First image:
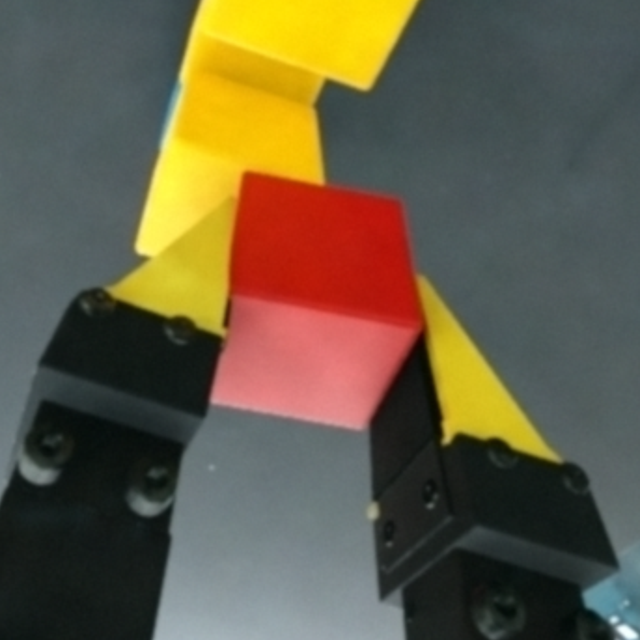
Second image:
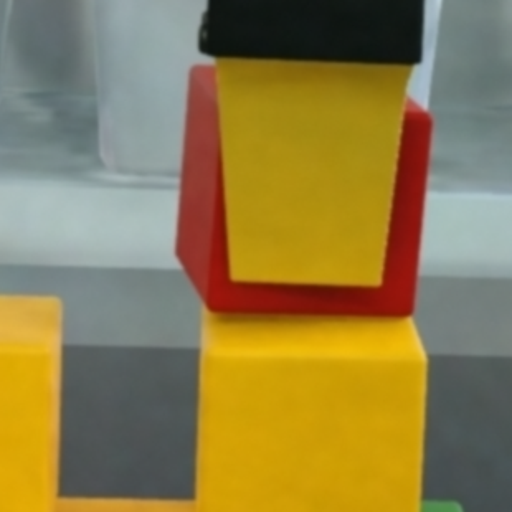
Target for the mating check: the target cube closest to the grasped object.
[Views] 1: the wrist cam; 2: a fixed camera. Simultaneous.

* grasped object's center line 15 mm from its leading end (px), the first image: (303, 297)
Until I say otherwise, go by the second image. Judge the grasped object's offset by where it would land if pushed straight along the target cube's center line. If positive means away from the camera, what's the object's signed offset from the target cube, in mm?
+15.5 mm
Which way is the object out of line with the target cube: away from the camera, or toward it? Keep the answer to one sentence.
It is out of line away from the camera.
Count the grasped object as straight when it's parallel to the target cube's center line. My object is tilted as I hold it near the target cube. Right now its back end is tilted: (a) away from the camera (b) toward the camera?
b
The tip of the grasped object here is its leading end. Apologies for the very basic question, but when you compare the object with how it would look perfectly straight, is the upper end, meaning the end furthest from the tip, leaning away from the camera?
No
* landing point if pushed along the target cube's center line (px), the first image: (303, 234)
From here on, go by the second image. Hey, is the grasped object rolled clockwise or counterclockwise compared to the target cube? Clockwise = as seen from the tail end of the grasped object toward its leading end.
counterclockwise
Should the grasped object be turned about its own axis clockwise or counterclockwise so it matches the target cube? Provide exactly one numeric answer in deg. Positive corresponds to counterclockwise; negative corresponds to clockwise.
-9
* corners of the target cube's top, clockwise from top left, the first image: (172, 137), (327, 185), (270, 291), (133, 253)
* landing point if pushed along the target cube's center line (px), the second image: (290, 298)
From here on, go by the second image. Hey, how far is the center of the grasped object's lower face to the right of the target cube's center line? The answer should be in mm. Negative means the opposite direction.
-3.1
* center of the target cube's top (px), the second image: (310, 325)
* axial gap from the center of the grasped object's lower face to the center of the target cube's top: 1.7 mm
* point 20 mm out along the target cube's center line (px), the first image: (219, 295)
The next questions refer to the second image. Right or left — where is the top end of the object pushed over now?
It is pushed over to the right.
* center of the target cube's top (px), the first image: (225, 221)
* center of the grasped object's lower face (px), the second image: (290, 287)
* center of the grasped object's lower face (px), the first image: (304, 240)
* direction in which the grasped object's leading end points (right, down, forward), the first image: [0.09, -0.62, 0.78]
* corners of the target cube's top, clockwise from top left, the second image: (201, 297), (409, 302), (429, 354), (203, 349)
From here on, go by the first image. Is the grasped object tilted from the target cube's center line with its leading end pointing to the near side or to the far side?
near side
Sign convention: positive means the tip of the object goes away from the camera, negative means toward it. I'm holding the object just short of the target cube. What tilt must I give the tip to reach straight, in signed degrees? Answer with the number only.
2
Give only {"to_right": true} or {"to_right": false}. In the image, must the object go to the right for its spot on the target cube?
{"to_right": false}
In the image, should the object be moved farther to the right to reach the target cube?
No
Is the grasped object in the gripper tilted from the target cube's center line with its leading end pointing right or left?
right
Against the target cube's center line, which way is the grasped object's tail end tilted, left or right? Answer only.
left
